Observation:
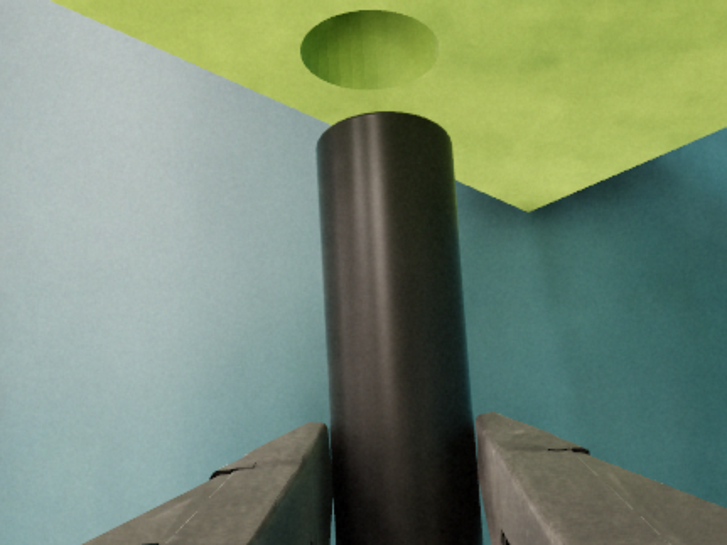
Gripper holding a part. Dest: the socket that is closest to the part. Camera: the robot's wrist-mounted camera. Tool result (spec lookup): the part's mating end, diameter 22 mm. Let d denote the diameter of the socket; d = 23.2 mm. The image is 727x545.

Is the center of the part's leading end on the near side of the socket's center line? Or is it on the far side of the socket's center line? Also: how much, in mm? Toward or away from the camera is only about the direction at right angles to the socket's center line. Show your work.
Leading end at (384, 144), socket at (370, 52)
Gap along the axis ≈ 18.5 mm
Pushed straight in, it lands at (376, 40)
Its miss has a component of 11.5 px to the near side
Scale that way ≈ 3.51 px/mm
Offset = 11.5 / 3.51 = 3.3 mm
So: near side, 3.3 mm
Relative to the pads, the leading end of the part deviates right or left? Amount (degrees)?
0°
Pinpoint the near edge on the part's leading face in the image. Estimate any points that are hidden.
(381, 108)
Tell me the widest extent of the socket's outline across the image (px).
139 px
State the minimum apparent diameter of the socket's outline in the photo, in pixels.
80 px
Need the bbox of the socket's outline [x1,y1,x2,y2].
[299, 9, 439, 90]
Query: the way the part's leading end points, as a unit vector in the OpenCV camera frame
[-0.08, -0.98, 0.19]
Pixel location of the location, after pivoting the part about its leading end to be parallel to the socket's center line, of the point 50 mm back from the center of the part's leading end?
(404, 446)
